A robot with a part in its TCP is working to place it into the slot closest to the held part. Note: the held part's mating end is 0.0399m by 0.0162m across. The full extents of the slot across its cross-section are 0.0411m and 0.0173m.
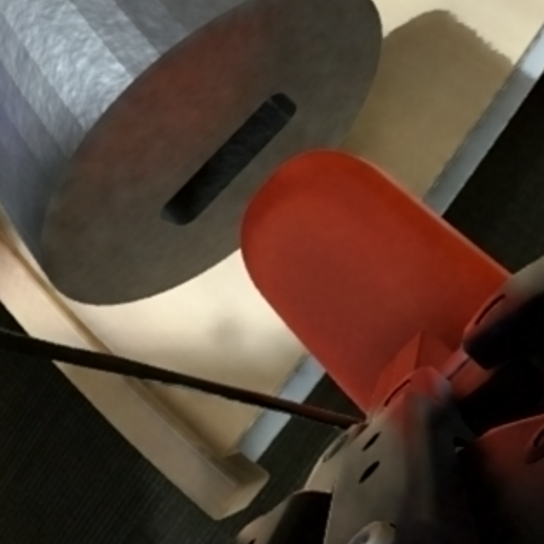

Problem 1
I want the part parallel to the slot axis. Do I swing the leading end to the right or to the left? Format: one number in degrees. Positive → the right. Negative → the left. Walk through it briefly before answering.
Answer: Leading end at (274, 184)
30 mm back along its center line: (367, 277)
If it were straight, that would be at (368, 277)
The difference has a component of 1.2 px to the left
At about 4.66 px/mm, that's 1.2 / 4.66 = 0.3 mm
Its rear end leans asin(0.3 / 30) = 1° that way, so its leading end points to the right
=> -1

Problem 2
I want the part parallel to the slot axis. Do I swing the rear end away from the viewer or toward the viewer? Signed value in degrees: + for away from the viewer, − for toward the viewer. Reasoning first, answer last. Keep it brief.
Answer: Leading end at (274, 184)
30 mm back along its center line: (367, 277)
If it were straight, that would be at (368, 277)
The difference has a component of 0.6 px toward the viewer
At about 1.03 px/mm, that's 0.6 / 1.03 = 0.6 mm
Its rear end leans asin(0.6 / 30) = 1° that way, so its leading end points away from the viewer
=> 1

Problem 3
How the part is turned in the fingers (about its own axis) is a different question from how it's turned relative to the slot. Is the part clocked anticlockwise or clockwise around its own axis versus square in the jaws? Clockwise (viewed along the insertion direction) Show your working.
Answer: Across its leading end, its midline runs from (248, 215) to (301, 152)
Square in the fingers, that would run from (247, 214) to (302, 153)
So it's rolled about 2° anticlockwise
=> anticlockwise

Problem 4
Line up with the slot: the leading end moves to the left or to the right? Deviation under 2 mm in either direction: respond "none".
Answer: left

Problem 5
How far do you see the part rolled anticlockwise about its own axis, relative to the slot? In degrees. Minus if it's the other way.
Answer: 8

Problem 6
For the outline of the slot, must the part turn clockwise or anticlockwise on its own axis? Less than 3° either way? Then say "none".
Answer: clockwise

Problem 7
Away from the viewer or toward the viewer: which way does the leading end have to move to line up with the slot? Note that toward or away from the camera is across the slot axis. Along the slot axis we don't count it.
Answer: away

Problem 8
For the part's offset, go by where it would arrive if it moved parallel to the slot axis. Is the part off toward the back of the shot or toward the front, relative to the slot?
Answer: Toward the front

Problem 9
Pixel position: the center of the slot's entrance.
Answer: (229, 161)

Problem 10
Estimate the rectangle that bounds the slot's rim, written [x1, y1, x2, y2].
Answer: [160, 94, 296, 225]

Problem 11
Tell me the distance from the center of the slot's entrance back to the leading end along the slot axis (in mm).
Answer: 12.7 mm

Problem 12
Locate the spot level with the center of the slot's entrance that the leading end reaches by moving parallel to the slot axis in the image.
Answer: (239, 147)

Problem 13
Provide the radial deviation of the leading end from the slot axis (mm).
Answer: 4.4 mm
